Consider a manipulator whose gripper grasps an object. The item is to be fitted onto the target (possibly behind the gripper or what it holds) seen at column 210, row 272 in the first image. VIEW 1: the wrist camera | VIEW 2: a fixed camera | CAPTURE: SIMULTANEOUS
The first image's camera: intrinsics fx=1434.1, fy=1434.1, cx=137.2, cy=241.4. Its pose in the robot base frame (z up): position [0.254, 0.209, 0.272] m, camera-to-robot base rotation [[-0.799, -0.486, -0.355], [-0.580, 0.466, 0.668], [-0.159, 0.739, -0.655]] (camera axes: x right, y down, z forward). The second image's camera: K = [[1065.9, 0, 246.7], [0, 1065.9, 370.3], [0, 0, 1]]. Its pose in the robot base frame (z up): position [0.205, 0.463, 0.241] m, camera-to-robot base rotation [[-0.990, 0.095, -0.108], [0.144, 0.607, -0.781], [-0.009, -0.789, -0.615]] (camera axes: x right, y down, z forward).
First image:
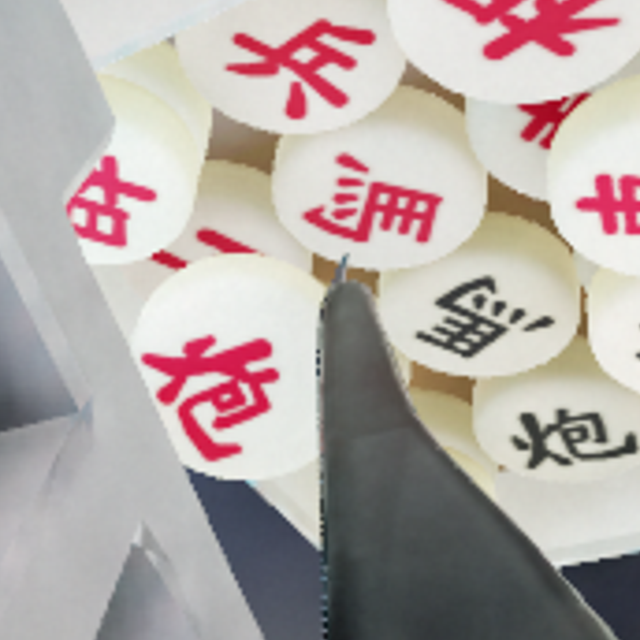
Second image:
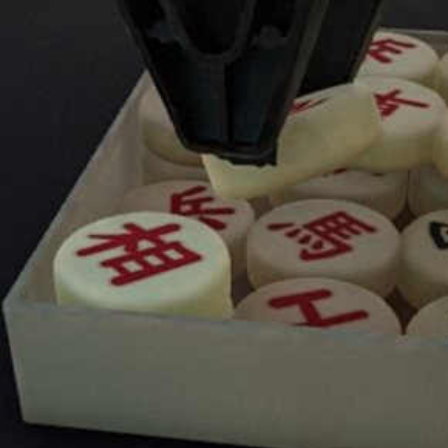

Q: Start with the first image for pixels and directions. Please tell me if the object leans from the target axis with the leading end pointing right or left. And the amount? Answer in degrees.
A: 3° right
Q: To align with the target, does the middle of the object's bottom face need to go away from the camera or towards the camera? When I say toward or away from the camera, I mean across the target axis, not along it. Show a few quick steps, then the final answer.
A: The first image: leading end at [245, 351], target at [210, 272]
The second image: leading end at [302, 170], target at [314, 319]
Let g be the gap along the axis, d the offset away from the first image's camera, and s the offset to the right in the first image
s ≈ 5.9 mm
In the first image it looks 8.7 mm out along the axis: 0.76 g + 0.65 d - 0.01 s = 8.7
In the second image it looks 22.1 mm out along the axis: 0.82 g - 0.4 d + 0.41 s = 22.1
Solving: g = 19.5 mm, d = -9.3 mm
Final answer: Away
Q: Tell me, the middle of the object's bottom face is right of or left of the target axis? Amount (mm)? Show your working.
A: Leading end at [245, 351], target at [210, 272]
Gap along the axis ≈ 19.4 mm
Pushed straight on, it lands at [261, 232]
Its miss has a component of 44.9 px right
Scale that way ≈ 7.62 px/mm
Offset = 44.9 / 7.62 = 5.9 mm
Final answer: 5.9 mm right
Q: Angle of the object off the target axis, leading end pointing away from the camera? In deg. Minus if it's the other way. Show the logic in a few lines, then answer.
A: If it were straight, the object would be seen about 53° from end-on
It's seen about 25° from end-on
Its tail end leans 53 - 25 = 28° towards the camera, so its leading end points away from the camera
Final answer: 28
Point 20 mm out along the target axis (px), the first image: [190, 392]
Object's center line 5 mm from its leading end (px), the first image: [241, 369]
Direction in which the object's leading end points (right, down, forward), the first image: [0.17, -0.35, 0.92]
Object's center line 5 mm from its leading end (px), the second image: [291, 138]
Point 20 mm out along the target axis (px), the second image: [318, 203]
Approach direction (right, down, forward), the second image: [0.01, 0.79, 0.61]
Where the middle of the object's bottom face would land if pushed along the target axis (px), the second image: [299, 280]
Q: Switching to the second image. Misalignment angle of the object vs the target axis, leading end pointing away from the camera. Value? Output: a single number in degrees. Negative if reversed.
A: -18
